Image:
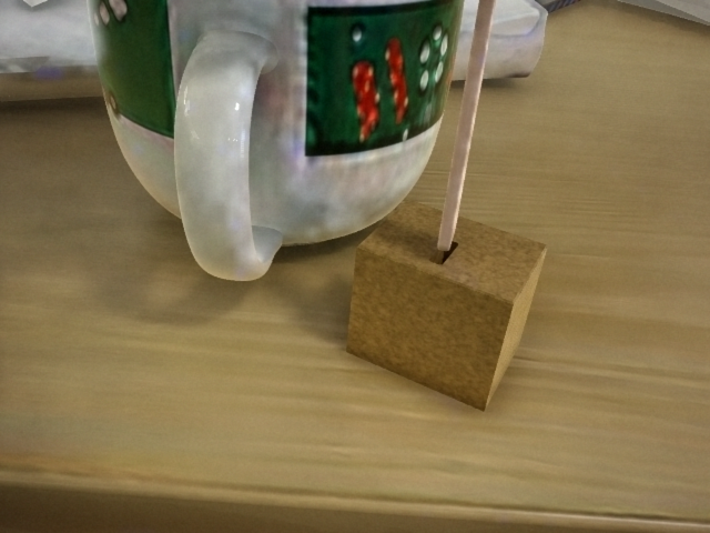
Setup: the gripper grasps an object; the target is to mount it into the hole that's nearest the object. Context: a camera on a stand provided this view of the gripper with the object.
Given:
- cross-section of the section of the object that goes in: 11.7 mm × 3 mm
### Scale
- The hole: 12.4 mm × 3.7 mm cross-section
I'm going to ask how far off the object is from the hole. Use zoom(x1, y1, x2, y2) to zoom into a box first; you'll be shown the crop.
zoom(330, 60, 570, 300)
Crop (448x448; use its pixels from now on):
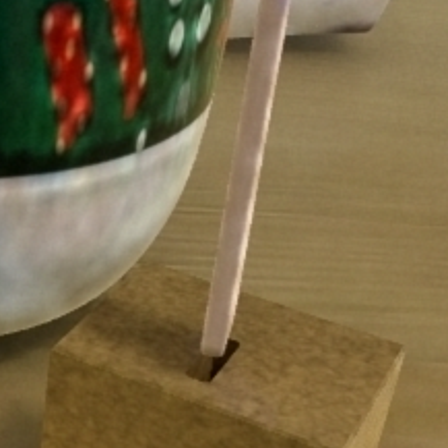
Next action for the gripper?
Roll the object 13 deg clockwise, as seen from its top. Then push it straight in.
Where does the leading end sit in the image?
[215, 342]
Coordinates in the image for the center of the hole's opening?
[213, 358]
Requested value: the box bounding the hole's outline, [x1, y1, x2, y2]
[186, 336, 240, 381]
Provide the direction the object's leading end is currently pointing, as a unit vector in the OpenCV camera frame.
[-0.07, 0.81, 0.58]
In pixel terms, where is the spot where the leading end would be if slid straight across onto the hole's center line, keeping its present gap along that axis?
[216, 342]
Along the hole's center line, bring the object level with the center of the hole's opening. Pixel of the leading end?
[212, 358]
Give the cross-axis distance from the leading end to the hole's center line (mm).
0.1 mm
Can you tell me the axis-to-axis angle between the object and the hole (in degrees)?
1 deg
